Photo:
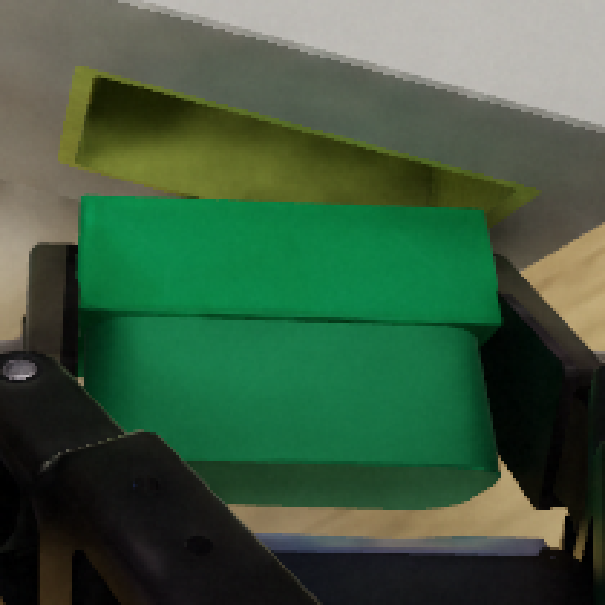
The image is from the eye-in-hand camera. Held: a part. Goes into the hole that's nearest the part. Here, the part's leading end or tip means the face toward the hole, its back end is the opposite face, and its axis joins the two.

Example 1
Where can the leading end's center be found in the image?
[266, 244]
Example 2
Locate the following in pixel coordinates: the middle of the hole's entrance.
[275, 175]
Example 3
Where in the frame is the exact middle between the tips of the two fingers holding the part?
[262, 294]
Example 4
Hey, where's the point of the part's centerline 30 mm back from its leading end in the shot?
[278, 424]
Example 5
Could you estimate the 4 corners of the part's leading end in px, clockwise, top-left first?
[79, 193], [486, 208], [424, 288], [77, 275]
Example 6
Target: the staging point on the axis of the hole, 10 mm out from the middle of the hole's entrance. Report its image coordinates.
[266, 229]
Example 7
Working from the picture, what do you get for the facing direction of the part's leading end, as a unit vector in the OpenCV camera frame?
[0.02, -0.85, 0.52]
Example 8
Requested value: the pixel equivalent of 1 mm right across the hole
6.0
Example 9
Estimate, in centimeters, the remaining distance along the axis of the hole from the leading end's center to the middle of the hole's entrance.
1.11 cm
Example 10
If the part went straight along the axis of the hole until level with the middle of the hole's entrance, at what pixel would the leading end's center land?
[277, 185]
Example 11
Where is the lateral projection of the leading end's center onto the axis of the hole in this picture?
[265, 235]
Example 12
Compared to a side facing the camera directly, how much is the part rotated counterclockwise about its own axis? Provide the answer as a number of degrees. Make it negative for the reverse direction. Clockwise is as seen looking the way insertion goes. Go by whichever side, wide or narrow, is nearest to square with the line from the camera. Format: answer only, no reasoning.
-11
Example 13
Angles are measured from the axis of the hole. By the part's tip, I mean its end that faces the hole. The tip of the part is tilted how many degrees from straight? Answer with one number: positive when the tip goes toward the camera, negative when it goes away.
-5°
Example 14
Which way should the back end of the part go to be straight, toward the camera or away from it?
Away from the camera, by 5°.
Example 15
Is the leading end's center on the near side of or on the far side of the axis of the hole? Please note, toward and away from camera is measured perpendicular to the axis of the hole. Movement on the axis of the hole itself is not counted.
Far side
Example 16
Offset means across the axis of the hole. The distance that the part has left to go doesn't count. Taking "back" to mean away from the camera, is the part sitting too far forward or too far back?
too far back
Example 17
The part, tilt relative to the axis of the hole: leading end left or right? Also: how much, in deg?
Left, 13°
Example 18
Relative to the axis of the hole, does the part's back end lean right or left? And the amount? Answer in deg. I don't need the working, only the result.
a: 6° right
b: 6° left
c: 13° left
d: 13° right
d
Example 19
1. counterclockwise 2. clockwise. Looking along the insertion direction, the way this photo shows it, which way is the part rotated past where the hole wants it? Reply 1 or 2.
1
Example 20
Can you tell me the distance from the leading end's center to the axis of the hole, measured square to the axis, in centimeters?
0.39 cm
